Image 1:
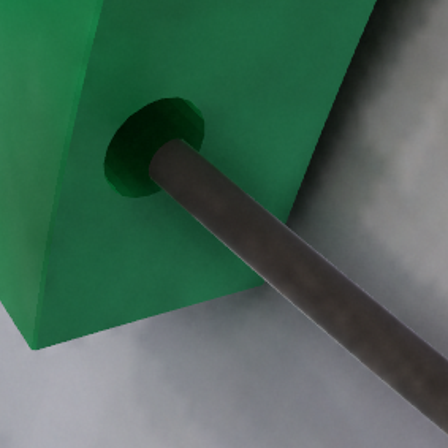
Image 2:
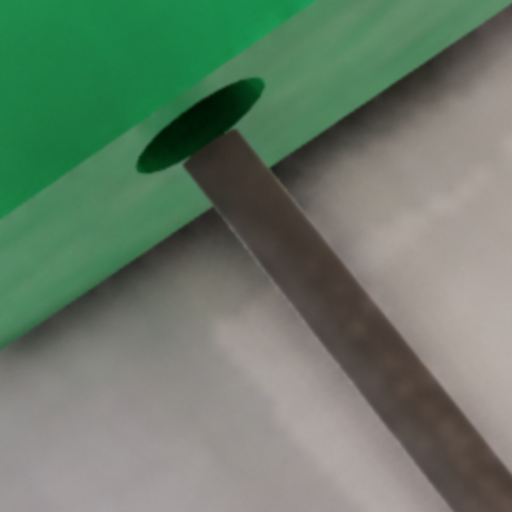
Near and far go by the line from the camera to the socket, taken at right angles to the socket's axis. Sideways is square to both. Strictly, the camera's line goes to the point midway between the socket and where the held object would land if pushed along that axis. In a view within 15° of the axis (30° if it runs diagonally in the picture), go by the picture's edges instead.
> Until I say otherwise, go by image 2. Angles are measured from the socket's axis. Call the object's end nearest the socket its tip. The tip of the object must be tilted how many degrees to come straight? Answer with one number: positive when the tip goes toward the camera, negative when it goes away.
-8°
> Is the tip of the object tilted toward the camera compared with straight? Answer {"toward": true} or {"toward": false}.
{"toward": true}
